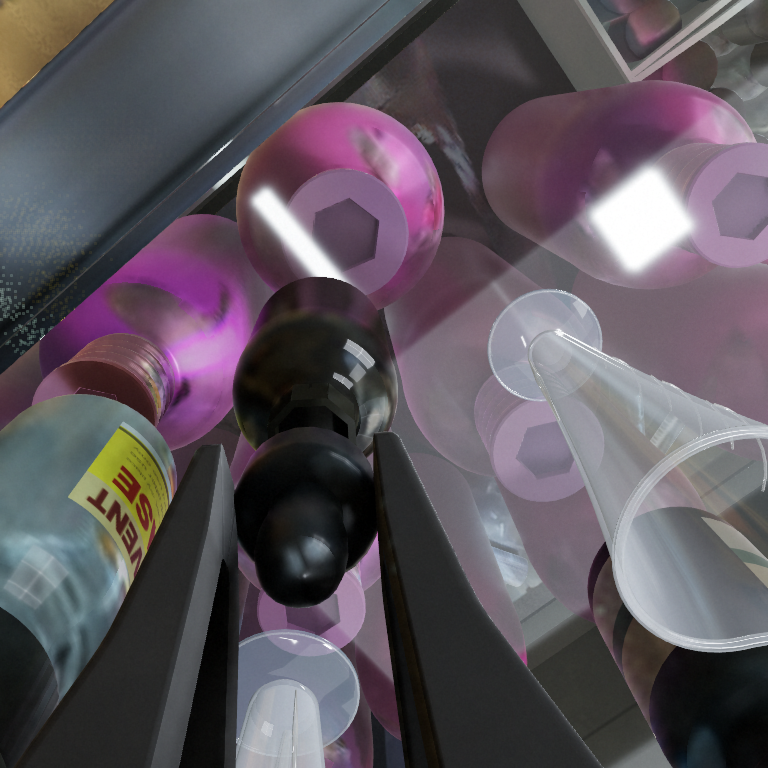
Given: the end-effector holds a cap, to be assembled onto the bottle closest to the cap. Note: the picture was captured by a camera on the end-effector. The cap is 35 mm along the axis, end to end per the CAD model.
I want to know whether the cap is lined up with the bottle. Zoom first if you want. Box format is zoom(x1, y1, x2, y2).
zoom(180, 298, 650, 768)
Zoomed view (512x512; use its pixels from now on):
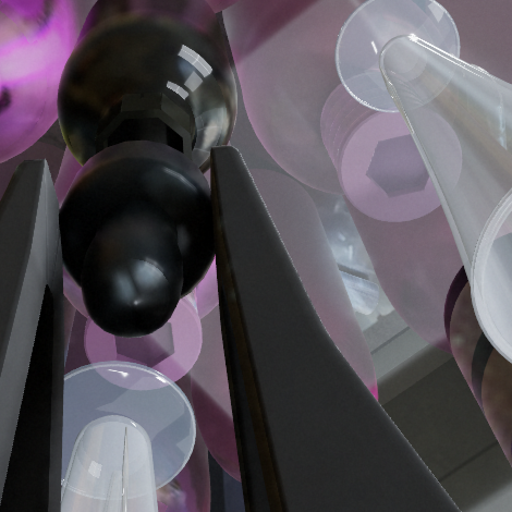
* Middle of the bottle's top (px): (144, 155)
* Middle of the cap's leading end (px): (140, 211)
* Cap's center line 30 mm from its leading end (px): (131, 287)
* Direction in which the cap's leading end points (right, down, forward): [-0.06, -0.16, 0.99]
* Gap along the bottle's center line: 18 mm
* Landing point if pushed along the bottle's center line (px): (143, 164)
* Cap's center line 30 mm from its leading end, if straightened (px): (131, 324)
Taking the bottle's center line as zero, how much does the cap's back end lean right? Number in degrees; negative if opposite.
-1
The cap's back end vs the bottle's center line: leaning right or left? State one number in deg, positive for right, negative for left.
-1
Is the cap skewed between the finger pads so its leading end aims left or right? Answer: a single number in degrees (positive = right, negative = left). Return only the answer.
1
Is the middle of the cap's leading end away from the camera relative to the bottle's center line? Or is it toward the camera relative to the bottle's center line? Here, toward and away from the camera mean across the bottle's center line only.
Away
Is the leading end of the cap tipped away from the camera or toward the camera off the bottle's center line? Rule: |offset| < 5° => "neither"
Away
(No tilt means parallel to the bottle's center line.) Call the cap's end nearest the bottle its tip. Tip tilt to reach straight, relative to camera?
9° toward the camera.
